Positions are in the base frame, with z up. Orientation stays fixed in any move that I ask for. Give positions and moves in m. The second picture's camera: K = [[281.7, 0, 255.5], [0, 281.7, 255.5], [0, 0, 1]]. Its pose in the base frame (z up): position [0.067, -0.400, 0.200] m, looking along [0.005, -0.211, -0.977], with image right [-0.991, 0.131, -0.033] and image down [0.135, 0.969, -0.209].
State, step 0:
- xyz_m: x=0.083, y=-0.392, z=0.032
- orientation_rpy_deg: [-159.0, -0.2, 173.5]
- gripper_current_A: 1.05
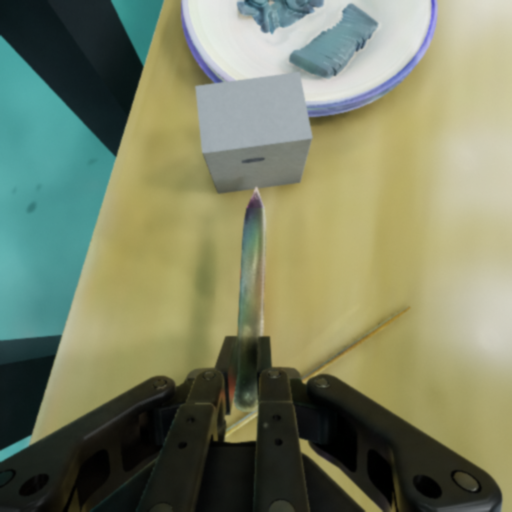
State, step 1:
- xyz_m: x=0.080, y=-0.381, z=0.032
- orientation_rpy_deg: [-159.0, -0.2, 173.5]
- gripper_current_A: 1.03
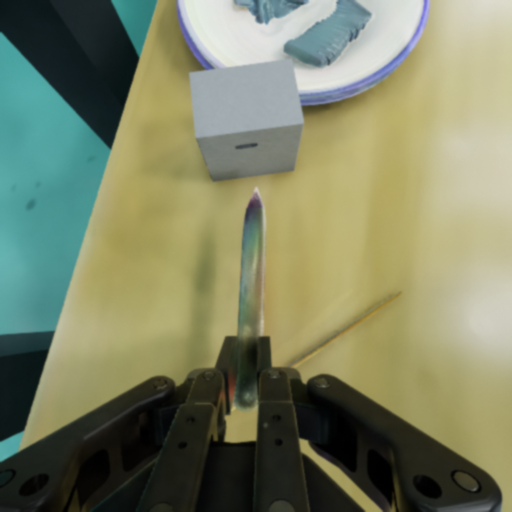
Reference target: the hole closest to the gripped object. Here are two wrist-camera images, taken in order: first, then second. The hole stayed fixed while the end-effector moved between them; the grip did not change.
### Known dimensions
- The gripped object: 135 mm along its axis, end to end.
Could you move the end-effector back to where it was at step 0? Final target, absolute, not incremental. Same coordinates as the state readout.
x=0.083, y=-0.392, z=0.032
